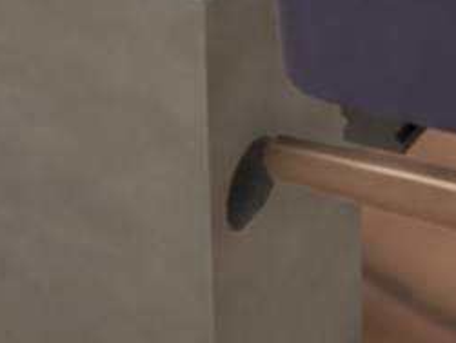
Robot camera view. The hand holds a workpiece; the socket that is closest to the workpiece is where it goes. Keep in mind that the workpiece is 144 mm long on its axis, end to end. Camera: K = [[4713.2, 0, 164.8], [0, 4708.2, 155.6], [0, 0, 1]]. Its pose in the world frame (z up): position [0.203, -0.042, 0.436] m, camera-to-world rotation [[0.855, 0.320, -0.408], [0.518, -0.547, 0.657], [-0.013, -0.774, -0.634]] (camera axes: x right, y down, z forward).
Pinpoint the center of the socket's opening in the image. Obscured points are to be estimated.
(252, 182)
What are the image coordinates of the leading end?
(268, 154)
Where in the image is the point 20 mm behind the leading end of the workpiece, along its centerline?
(407, 188)
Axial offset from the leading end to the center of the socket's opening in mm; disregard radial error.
2.2 mm
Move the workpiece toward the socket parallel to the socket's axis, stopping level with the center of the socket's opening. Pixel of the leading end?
(253, 149)
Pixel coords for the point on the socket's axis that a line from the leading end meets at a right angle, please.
(267, 187)
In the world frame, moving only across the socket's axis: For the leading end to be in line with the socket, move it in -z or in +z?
-z
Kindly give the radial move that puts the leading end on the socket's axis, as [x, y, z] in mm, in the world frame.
[0.0, -0.1, -5.4]
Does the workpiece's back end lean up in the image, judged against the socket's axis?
Yes
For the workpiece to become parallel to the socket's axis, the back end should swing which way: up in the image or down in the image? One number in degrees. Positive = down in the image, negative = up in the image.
6
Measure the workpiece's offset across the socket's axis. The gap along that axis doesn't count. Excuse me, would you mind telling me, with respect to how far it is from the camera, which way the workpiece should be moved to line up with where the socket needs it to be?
Farther from the camera
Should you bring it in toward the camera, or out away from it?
Out away from it
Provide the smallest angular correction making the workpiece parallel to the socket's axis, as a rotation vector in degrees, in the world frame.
[0, 7, -1]
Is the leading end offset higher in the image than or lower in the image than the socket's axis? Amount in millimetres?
Higher, 4.0 mm
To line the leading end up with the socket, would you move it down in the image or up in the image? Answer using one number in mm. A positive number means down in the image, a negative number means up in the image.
4.0
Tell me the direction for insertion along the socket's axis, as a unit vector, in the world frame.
[-1.00, 0.00, 0.00]
